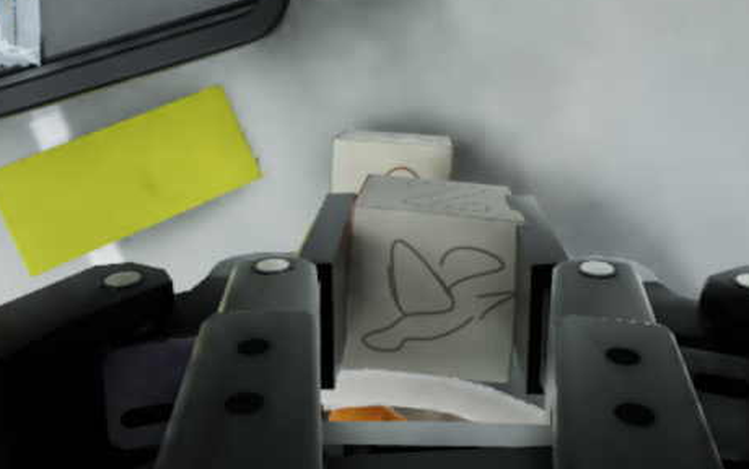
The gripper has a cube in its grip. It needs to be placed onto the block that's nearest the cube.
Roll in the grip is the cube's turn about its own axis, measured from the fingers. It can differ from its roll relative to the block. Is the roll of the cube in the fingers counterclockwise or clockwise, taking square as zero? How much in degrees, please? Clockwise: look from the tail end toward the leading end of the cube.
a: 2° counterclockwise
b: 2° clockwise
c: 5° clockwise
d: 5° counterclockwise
c

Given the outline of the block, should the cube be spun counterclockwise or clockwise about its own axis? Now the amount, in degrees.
counterclockwise, 1°

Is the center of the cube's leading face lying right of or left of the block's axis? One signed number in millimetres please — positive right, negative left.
10.9

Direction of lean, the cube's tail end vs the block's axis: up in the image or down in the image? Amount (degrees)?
down, 3°

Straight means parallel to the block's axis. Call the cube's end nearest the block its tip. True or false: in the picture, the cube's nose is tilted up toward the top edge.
True

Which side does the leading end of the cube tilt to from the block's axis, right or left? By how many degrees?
0°

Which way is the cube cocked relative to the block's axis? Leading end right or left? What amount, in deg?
0°

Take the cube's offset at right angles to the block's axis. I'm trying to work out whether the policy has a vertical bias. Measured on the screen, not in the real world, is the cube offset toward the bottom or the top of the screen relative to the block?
Bottom

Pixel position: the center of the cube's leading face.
(433, 246)

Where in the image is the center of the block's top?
(389, 201)

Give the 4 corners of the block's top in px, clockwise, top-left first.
(331, 137), (455, 146), (446, 264), (324, 255)

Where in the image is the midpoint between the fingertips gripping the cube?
(433, 243)

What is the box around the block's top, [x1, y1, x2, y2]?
[324, 137, 455, 264]

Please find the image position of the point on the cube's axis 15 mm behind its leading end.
(432, 268)

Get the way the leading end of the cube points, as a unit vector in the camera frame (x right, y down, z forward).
[0.04, -0.14, 0.99]

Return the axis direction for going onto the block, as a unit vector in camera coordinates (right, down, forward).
[0.04, -0.10, 0.99]

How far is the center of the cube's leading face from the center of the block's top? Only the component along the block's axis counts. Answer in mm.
Hard to tell when looking along the axis: about 14 to 32 mm. A side view would settle it.

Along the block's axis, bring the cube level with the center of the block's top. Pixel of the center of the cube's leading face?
(433, 224)
